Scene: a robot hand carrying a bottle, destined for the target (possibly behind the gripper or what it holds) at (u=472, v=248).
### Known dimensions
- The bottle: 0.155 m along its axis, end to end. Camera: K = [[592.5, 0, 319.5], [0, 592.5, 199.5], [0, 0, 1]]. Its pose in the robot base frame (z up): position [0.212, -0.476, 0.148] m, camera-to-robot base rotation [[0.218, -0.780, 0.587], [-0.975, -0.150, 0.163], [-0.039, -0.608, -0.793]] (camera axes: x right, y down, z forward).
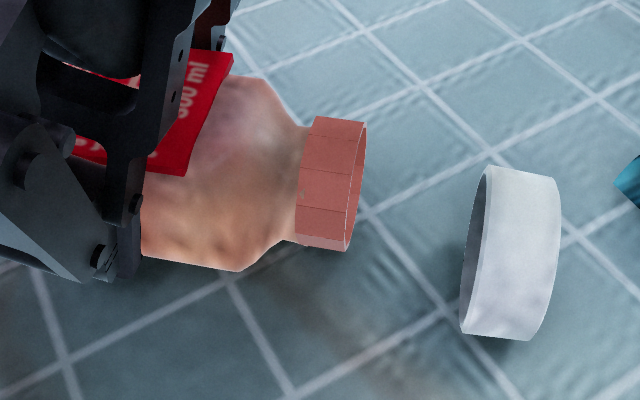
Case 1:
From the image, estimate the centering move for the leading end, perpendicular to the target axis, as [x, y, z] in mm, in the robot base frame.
[-15.0, 0.0, 1.4]

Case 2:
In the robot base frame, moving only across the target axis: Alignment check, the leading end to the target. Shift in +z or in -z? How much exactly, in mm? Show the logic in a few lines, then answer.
Move down in the image ≈ 11.2 mm, along [-0.81, 0.00, -0.59]
Move away from the camera ≈ -10.0 mm, along [0.59, 0.00, -0.81]
z: 11.2 × -0.59 + -10.0 × -0.81 = 1.5 mm
So: 1.5 mm +z

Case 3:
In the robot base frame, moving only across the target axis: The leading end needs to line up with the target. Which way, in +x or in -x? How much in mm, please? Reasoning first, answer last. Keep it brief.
Move down in the image ≈ 11.2 mm, along [-0.81, 0.00, -0.59]
Move away from the camera ≈ -10.0 mm, along [0.59, 0.00, -0.81]
x: 11.2 × -0.81 + -10.0 × 0.59 = -15.0 mm
So: 15.0 mm -x

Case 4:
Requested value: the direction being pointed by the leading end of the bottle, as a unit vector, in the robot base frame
[0.00, -1.00, -0.01]

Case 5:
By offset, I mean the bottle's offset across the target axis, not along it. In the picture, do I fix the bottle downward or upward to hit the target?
Fix it downward in the picture.

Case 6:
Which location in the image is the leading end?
(356, 186)

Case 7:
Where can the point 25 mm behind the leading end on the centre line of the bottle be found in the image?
(269, 173)

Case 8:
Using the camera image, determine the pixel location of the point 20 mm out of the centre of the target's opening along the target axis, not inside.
(392, 235)

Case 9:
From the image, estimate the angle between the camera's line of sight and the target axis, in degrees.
84

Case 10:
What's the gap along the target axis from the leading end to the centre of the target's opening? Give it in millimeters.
32.0 mm

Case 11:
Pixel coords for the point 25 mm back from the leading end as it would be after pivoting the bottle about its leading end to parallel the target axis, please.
(269, 173)

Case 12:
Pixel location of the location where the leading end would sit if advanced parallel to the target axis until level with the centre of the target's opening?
(475, 204)
